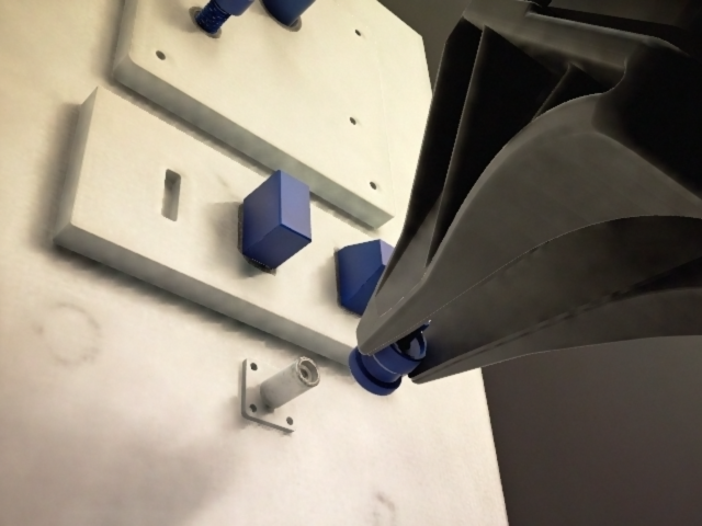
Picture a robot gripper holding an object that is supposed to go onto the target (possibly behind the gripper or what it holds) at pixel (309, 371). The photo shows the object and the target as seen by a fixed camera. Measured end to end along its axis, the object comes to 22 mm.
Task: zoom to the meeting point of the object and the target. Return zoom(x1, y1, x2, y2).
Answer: zoom(260, 280, 460, 480)
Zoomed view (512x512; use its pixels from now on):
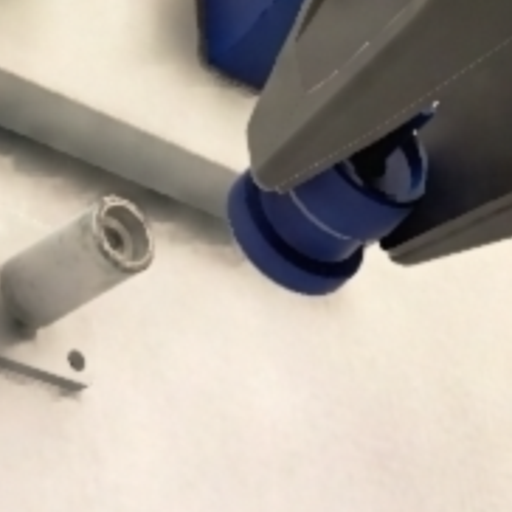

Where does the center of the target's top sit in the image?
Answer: [126, 233]

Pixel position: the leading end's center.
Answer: [286, 235]

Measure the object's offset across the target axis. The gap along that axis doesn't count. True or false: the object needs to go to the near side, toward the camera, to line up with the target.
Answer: True

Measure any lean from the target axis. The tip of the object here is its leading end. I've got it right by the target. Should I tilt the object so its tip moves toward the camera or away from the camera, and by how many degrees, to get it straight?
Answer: Tip toward the camera, 3°

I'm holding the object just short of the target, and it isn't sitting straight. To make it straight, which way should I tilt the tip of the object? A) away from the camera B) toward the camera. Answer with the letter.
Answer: B

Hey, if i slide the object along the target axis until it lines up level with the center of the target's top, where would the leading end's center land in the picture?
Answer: [170, 301]

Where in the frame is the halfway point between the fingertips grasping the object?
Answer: [329, 203]

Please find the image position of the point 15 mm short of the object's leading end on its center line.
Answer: [376, 144]

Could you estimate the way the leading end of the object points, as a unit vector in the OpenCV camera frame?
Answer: [-0.54, 0.63, 0.56]

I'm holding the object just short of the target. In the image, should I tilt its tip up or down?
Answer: Up

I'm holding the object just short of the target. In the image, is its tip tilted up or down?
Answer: Down

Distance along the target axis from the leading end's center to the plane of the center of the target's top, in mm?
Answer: 16.7 mm
